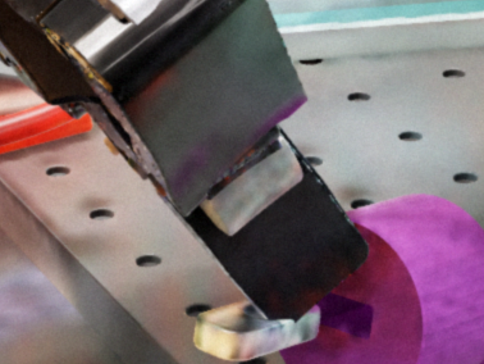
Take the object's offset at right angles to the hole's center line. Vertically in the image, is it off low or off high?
High
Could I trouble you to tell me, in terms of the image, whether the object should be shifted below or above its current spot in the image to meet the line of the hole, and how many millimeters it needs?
Below, 2.6 mm
